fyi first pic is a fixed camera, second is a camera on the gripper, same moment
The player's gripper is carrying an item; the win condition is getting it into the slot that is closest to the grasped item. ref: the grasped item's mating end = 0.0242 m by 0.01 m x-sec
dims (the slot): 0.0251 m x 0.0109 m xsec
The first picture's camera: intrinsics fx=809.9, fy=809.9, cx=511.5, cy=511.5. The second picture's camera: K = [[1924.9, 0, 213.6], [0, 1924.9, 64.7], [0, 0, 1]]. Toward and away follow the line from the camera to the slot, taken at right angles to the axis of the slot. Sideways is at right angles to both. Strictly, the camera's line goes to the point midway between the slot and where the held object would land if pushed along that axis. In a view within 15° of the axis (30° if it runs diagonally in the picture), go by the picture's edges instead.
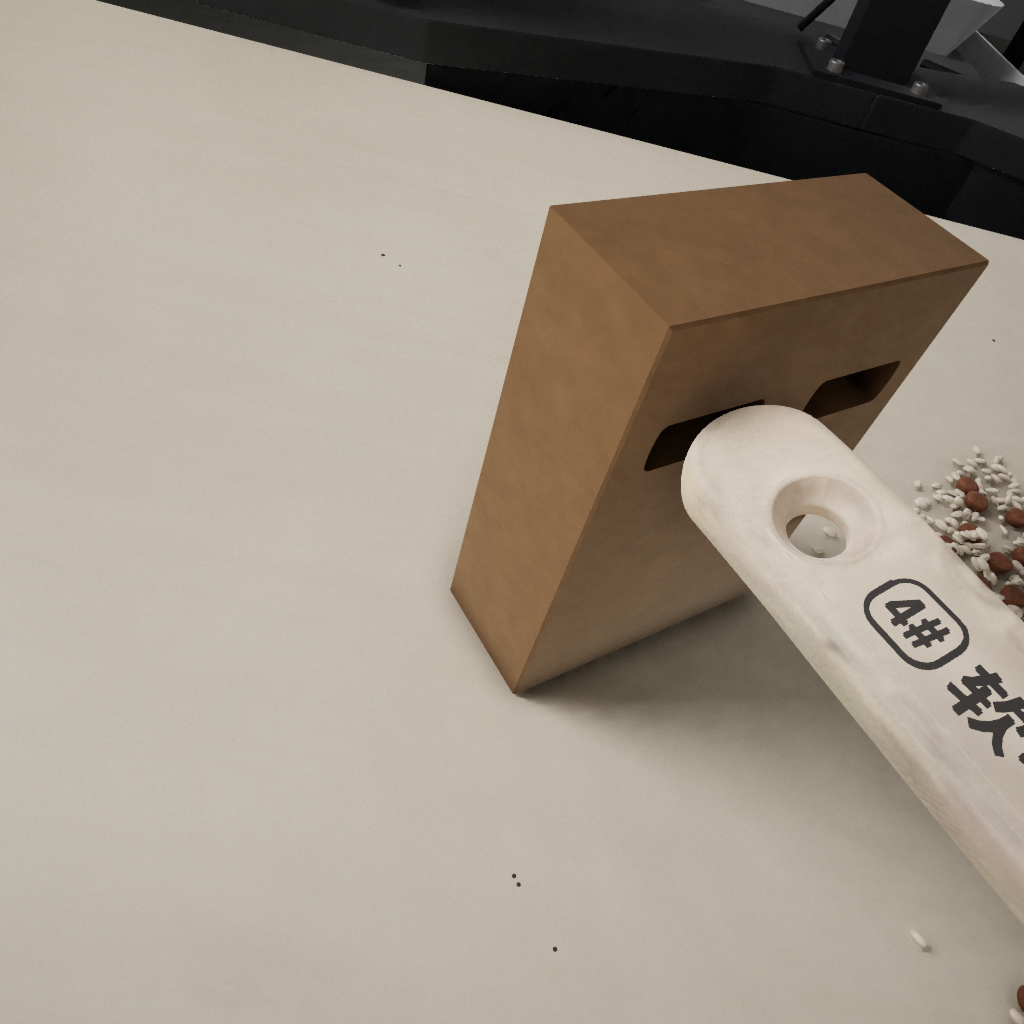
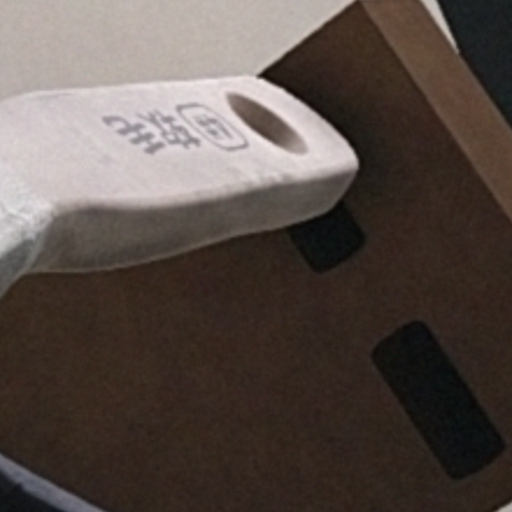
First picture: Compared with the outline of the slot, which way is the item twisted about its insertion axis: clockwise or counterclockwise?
It's twisted counterclockwise.

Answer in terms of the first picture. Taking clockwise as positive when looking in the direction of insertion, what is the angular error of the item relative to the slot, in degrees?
-17°

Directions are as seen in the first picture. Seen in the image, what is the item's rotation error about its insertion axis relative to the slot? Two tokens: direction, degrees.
anticlockwise 17

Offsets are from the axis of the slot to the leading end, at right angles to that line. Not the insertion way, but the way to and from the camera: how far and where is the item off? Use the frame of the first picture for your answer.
9.7 mm too close to the camera

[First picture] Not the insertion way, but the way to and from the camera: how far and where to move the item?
9.7 mm farther from the camera

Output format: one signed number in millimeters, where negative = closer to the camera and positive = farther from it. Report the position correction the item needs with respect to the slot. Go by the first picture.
9.7
